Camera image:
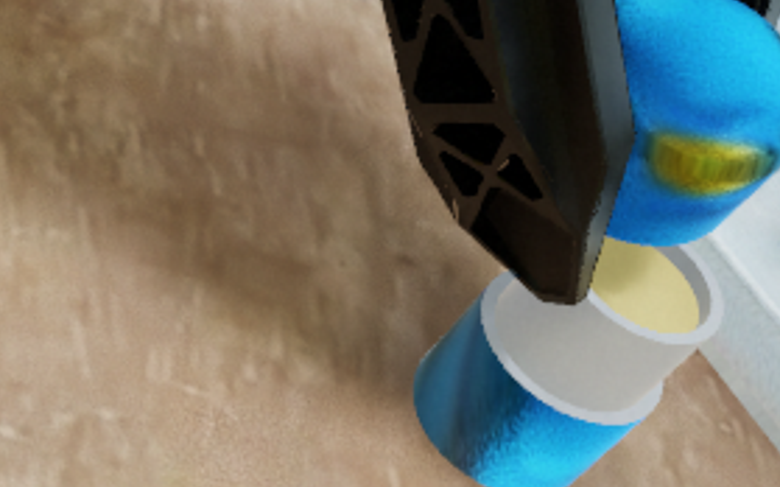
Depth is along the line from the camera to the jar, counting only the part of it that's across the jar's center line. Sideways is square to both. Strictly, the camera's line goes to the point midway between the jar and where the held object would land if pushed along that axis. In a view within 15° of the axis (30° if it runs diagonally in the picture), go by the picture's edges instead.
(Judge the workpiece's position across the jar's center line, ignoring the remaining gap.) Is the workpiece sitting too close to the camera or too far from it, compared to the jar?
Too far
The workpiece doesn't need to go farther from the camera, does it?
No, it doesn't.
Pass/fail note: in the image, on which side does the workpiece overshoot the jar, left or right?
Left
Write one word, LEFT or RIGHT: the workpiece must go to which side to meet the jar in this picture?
RIGHT
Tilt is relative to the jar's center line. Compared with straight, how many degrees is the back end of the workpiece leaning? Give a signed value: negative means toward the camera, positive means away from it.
-11.0°
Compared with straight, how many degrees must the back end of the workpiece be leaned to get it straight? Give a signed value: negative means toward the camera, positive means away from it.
+11.0°
